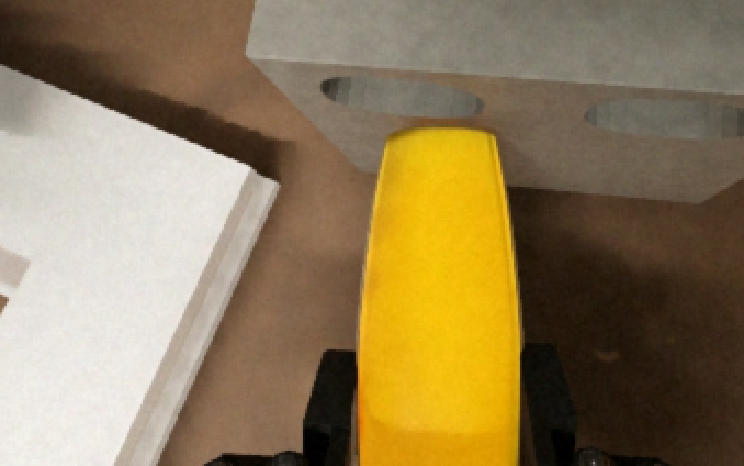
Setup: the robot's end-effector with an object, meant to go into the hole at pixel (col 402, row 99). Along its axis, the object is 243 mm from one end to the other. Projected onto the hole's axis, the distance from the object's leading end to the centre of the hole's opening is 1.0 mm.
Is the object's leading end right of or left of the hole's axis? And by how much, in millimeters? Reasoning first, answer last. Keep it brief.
Leading end at (440, 130), hole at (402, 99)
Gap along the axis ≈ 1.0 mm
Pushed straight in, it lands at (441, 126)
Its miss has a component of 41.9 px right
Scale that way ≈ 4.77 px/mm
Offset = 41.9 / 4.77 = 8.8 mm
So: Right, 8.8 mm
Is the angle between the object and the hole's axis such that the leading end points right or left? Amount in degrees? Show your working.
Leading end at (440, 130)
50 mm back along its center line: (439, 381)
If it were straight, that would be at (415, 378)
The difference has a component of 23.2 px right
At about 5.17 px/mm, that's 23.2 / 5.17 = 4.5 mm
Its back end leans asin(4.5 / 50) = 5° that way, so its leading end points left
So: Left, 5°
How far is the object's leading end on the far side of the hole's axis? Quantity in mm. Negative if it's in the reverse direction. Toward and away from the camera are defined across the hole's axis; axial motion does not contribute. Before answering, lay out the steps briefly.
Leading end at (440, 130), hole at (402, 99)
Gap along the axis ≈ 1.0 mm
Pushed straight in, it lands at (441, 126)
Its miss has a component of 22.5 px away from the camera
Scale that way ≈ 1.16 px/mm
Offset = 22.5 / 1.16 = 19.4 mm
So: 19.4
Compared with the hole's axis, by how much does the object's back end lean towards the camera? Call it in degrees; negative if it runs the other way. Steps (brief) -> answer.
If it were straight, the object would be seen about 77° from end-on
It's seen about 71° from end-on
Its back end leans 77 - 71 = 6° towards the camera, so its leading end points away from the camera
So: 6
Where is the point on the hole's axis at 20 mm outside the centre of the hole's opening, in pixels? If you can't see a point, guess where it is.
(389, 201)
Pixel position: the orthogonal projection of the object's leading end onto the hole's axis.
(401, 103)
